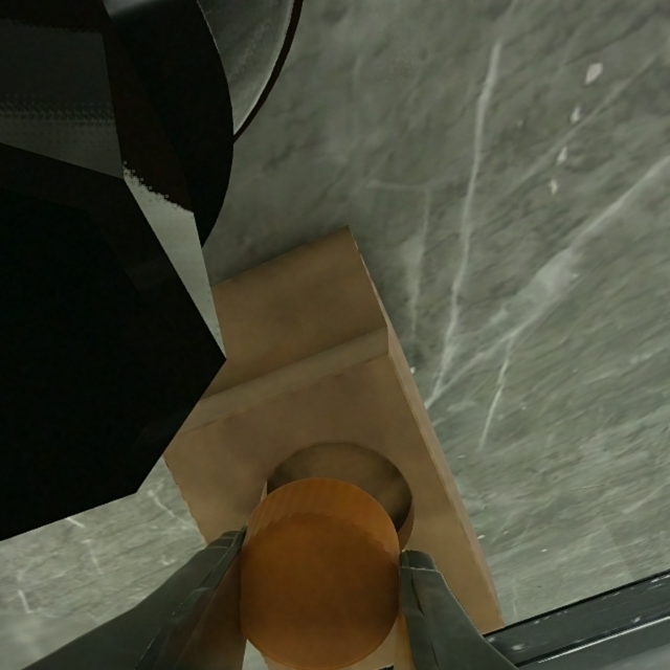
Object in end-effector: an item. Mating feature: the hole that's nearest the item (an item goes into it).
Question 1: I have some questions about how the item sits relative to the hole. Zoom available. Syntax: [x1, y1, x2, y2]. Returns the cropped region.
[150, 370, 450, 670]
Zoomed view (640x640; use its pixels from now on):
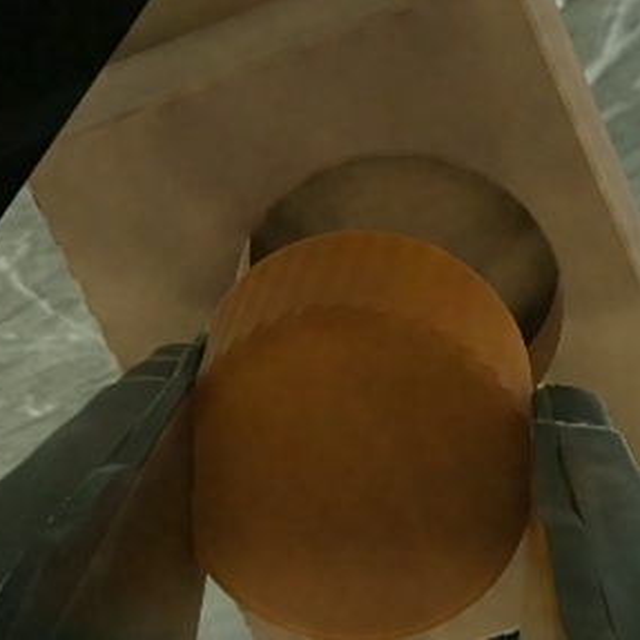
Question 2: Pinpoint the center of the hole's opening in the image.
(398, 305)
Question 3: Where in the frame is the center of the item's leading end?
(362, 390)
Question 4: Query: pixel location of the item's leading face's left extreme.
(195, 369)
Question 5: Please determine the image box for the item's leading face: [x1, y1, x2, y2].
[195, 230, 531, 545]
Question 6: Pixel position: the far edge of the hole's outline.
(380, 451)
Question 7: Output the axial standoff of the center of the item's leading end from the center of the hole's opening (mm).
10.4 mm
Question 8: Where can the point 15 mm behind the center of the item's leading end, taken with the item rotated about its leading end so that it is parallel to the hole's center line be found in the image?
(349, 491)
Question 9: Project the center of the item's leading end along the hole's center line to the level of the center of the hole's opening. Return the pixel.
(371, 332)
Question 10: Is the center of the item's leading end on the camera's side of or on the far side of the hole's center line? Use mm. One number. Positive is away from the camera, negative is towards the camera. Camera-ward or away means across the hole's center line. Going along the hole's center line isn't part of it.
3.0
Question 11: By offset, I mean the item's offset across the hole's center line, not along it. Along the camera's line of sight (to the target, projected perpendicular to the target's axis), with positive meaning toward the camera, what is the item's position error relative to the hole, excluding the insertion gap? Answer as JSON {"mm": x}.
{"mm": -3.0}
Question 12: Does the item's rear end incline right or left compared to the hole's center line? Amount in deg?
0°
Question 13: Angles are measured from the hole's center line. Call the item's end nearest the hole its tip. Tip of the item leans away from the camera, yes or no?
Yes
